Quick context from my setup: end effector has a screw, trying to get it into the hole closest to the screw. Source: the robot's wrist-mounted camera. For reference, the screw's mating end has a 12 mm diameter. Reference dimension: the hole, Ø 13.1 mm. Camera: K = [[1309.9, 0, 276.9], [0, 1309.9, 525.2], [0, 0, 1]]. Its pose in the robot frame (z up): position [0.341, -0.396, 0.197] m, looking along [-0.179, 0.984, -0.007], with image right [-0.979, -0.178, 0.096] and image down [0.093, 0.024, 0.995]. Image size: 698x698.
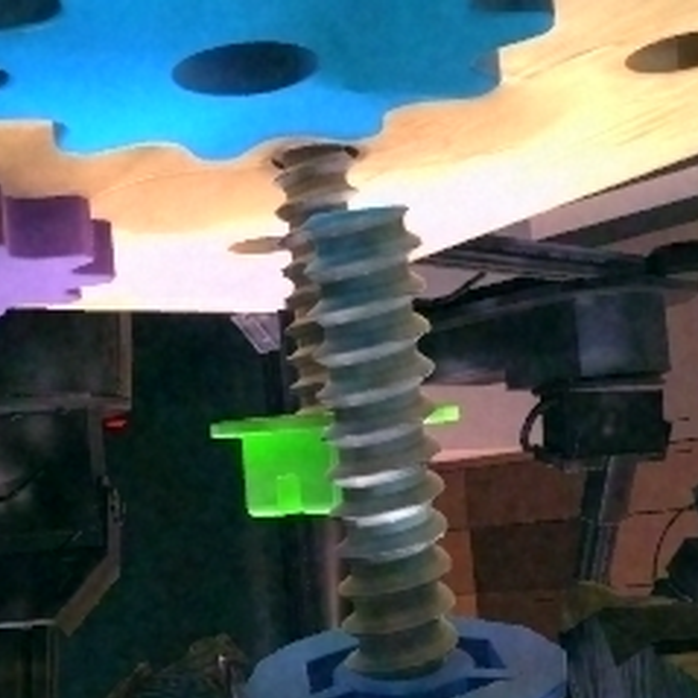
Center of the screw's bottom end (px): (352, 209)

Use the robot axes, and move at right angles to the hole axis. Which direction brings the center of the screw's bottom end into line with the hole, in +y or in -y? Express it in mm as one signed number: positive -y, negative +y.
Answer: +6.4
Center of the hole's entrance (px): (245, 71)

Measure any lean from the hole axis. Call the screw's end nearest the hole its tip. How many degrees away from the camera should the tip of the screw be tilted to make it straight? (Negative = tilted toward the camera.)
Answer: 14°

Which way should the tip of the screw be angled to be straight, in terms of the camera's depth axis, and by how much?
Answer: Away from the camera, 14°
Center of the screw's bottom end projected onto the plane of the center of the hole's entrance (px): (340, 92)

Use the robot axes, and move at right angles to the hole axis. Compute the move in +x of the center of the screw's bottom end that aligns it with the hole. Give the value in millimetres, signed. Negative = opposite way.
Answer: +10.2

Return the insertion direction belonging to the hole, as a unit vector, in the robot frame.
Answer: [0.00, 0.00, -1.00]

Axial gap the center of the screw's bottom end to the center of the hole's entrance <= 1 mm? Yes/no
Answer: No
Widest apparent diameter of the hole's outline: 148 px
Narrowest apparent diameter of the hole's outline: 53 px
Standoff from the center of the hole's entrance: 11.2 mm
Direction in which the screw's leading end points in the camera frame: [-0.12, -0.96, -0.24]

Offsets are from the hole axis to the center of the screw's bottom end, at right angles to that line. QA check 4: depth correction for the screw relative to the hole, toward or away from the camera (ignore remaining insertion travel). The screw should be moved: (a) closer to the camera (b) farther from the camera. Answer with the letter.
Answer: a

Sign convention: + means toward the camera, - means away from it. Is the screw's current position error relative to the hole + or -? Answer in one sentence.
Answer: The error is -.
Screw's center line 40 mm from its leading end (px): (392, 607)

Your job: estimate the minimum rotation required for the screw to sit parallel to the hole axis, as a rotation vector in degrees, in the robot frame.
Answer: [14, 4, 0]
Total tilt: 14 degrees
